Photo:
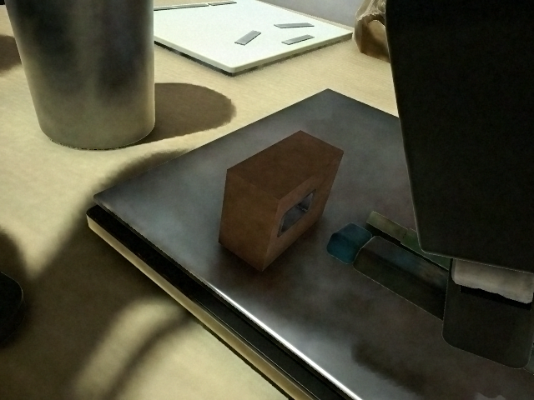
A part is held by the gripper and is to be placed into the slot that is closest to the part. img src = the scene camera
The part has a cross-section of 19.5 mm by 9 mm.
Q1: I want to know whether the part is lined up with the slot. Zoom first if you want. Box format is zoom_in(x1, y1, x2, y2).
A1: zoom_in(254, 120, 534, 400)
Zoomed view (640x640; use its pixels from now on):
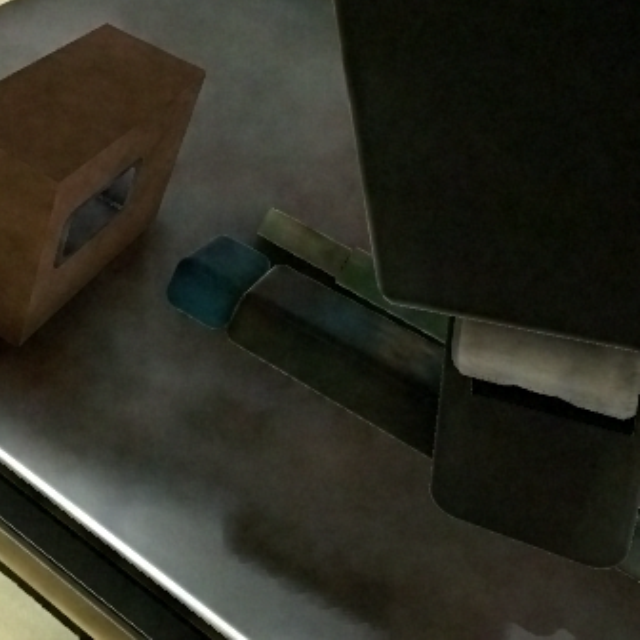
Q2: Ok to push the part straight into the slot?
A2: No. Turn the part 16 deg anticlockwise, as seen from its tail end. Then push it straight in.
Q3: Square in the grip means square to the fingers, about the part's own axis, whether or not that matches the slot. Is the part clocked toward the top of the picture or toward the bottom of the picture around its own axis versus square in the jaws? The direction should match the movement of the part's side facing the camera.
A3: Up
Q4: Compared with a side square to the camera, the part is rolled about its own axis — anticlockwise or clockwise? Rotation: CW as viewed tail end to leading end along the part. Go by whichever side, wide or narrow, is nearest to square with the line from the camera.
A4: Anticlockwise
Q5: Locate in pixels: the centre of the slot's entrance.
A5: [100, 211]
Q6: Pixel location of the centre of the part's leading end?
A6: [189, 263]
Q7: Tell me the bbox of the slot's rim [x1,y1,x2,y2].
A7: [60, 163, 137, 261]
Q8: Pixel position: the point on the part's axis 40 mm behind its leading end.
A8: [430, 397]
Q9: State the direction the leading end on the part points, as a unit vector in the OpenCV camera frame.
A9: [-0.79, -0.45, 0.41]
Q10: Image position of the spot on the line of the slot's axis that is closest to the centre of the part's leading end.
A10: [189, 263]
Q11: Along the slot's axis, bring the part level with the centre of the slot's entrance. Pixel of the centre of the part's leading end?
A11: [100, 210]
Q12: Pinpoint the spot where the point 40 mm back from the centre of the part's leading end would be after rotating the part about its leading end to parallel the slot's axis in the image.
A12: [426, 402]
